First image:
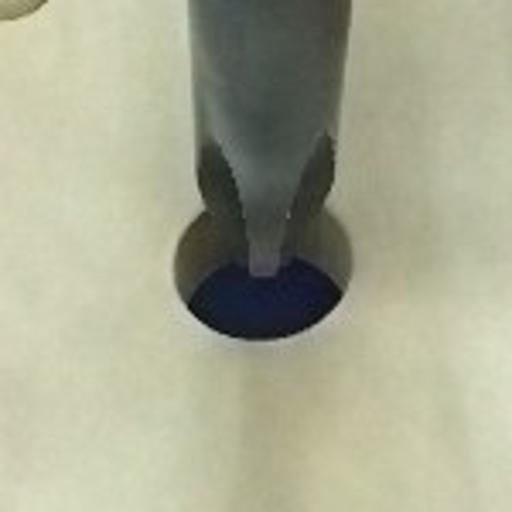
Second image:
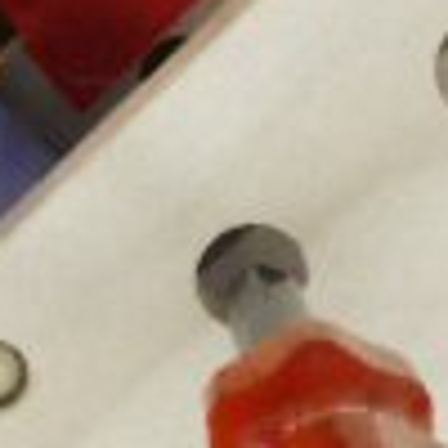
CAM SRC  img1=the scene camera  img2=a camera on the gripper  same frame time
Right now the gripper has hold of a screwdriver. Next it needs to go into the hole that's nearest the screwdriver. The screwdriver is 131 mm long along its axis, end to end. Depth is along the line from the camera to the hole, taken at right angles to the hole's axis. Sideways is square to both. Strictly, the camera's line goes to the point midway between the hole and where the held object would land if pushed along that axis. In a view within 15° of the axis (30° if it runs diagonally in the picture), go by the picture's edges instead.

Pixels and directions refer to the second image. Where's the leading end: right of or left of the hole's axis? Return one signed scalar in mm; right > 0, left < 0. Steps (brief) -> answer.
Leading end at (253, 278), hole at (251, 277)
Gap along the axis ≈ 1.1 mm
Pushed straight in, it lands at (252, 275)
Its miss has a component of 1.5 px right
Scale that way ≈ 7.63 px/mm
Offset = 1.5 / 7.63 = 0.2 mm
Answer: 0.2

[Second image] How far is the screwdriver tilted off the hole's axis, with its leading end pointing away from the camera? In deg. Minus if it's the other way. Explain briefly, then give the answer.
Leading end at (253, 278)
50 mm back along its center line: (306, 419)
If it were straight, that would be at (308, 440)
The difference has a component of 20.9 px toward the camera
At about 8.12 px/mm, that's 20.9 / 8.12 = 2.6 mm
Its back end leans asin(2.6 / 50) = 3° that way, so its leading end points away from the camera
Answer: 3
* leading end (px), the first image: (263, 257)
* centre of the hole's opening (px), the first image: (262, 262)
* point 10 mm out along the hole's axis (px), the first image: (258, 186)
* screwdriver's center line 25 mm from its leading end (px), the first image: (268, 41)
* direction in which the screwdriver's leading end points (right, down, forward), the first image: [0.08, 0.36, 0.93]
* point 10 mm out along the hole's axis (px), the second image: (260, 305)
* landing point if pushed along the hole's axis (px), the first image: (263, 265)

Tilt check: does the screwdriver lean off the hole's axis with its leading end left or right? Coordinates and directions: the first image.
left

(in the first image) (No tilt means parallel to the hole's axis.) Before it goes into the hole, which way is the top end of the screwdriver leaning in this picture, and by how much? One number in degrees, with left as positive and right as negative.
-2°

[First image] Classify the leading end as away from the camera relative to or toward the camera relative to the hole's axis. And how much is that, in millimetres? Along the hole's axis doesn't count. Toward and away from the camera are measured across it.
toward, 0.3 mm
